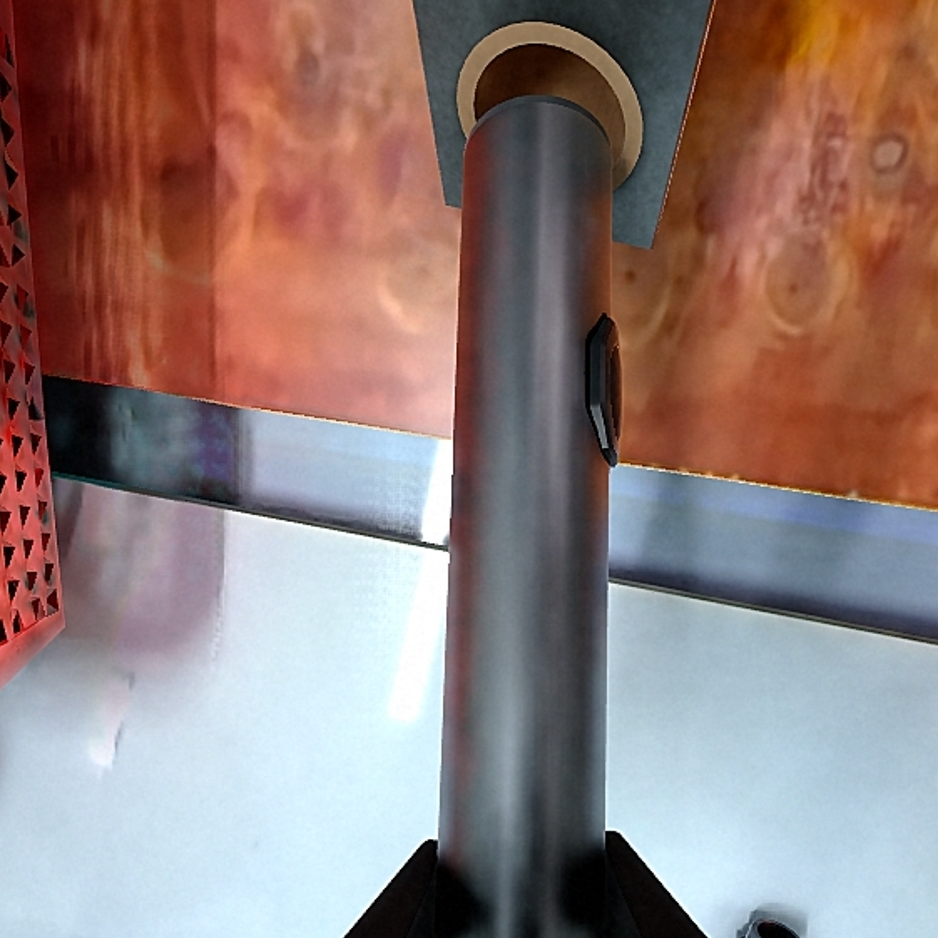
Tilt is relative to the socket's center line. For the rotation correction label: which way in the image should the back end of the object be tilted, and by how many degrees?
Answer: Left, 13.4°
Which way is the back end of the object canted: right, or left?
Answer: It's canted right.
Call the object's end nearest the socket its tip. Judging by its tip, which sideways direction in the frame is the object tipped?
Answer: Left
